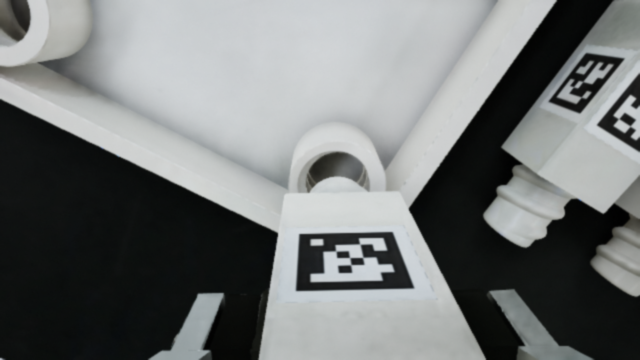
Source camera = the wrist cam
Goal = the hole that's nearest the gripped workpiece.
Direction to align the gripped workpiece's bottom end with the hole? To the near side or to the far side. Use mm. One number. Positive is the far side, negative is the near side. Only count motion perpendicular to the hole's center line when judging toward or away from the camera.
-5.9
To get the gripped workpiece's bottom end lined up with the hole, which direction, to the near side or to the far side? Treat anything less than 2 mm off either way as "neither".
Near side
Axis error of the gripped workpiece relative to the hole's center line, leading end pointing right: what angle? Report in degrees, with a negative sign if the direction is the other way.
-1
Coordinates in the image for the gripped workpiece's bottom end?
[336, 203]
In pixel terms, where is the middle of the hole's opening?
[334, 185]
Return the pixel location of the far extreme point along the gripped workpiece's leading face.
[339, 230]
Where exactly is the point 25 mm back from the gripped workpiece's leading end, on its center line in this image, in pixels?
[341, 241]
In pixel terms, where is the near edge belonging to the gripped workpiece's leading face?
[333, 175]
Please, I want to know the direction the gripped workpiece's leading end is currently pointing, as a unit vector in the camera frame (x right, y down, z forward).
[-0.02, -0.36, 0.93]
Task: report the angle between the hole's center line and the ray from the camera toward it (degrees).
23
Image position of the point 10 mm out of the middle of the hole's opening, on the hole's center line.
[336, 197]
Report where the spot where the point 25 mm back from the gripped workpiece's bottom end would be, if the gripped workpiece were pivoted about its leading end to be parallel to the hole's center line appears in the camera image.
[340, 242]
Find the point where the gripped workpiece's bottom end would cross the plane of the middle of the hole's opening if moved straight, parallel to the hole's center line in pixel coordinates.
[336, 201]
